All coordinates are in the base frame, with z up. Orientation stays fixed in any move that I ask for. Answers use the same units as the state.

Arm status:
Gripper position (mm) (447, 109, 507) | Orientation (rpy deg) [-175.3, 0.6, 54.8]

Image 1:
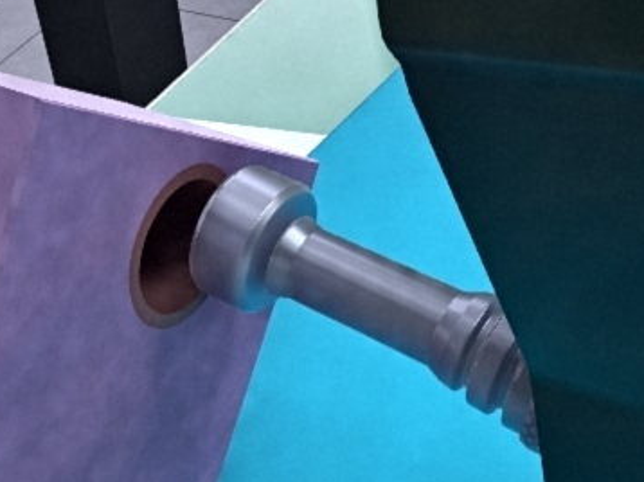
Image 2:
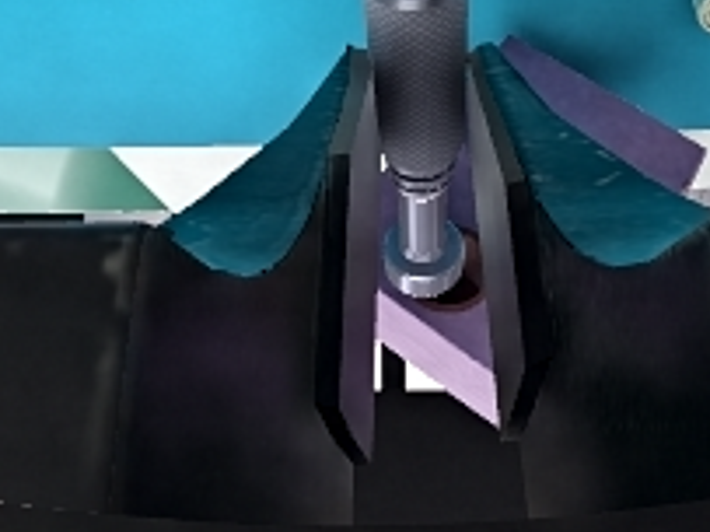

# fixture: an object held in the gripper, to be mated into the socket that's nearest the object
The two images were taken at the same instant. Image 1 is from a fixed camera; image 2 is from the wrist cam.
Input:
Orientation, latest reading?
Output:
[-175.3, 0.6, 54.8]
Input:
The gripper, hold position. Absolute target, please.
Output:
(447, 109, 507)
